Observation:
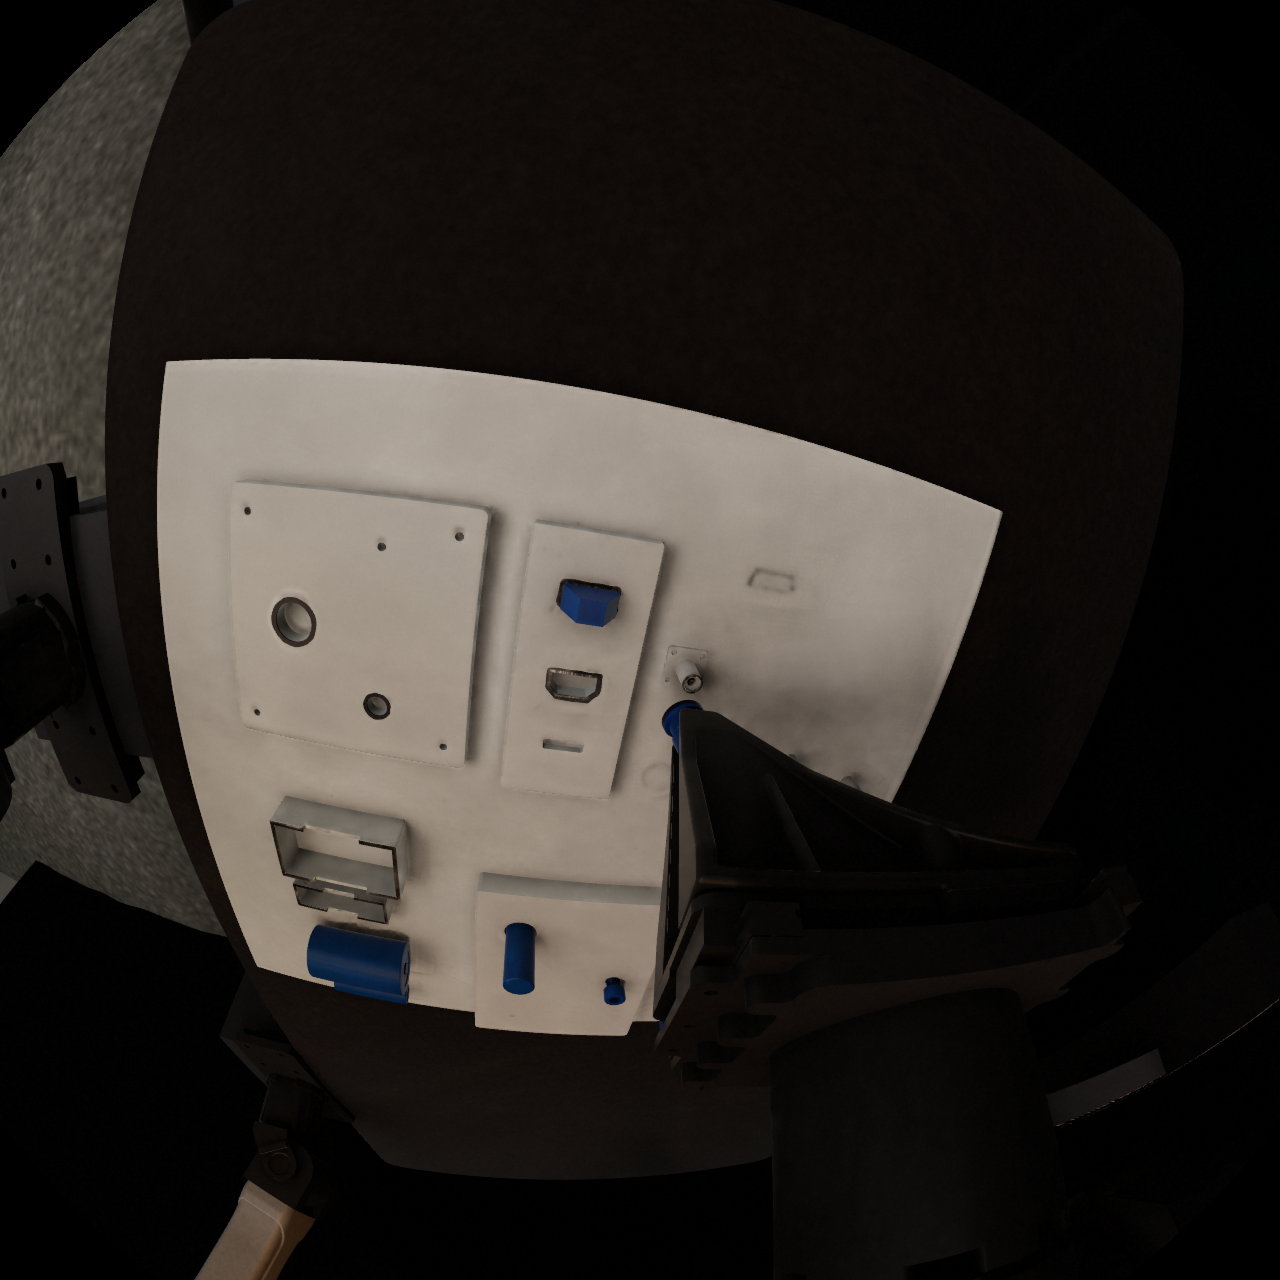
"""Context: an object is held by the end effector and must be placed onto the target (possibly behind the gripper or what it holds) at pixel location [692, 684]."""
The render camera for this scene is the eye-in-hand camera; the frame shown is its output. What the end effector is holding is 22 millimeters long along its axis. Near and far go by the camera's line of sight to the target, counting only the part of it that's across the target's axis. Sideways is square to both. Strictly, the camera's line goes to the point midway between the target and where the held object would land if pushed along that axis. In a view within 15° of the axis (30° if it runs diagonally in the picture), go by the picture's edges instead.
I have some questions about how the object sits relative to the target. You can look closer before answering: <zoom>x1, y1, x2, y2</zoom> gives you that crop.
<zoom>590, 630, 740, 780</zoom>
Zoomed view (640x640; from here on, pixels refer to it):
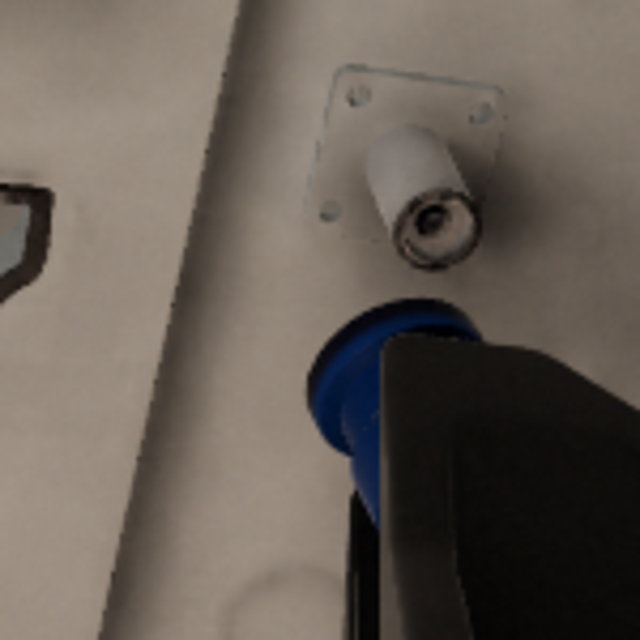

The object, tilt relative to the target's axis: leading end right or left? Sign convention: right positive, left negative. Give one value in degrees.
-5

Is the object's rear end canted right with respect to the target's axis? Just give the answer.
Yes

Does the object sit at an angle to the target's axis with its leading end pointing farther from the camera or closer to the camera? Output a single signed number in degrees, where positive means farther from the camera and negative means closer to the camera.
-15

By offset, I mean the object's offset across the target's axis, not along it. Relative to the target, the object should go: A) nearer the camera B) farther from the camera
B

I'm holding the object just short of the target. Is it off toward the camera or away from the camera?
It's off toward the camera.

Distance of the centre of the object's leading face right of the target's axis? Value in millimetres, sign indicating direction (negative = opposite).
-8.0

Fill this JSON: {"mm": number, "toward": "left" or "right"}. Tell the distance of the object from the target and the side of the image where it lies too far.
{"mm": 8.0, "toward": "left"}

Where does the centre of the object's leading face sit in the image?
(391, 367)

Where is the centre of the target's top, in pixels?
(438, 232)

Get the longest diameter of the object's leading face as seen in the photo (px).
187 px

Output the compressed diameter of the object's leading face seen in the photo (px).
127 px

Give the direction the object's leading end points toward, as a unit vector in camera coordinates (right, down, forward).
[-0.30, -0.54, 0.79]

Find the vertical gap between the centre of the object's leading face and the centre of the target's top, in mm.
34.2 mm

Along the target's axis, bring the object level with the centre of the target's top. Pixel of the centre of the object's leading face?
(319, 178)
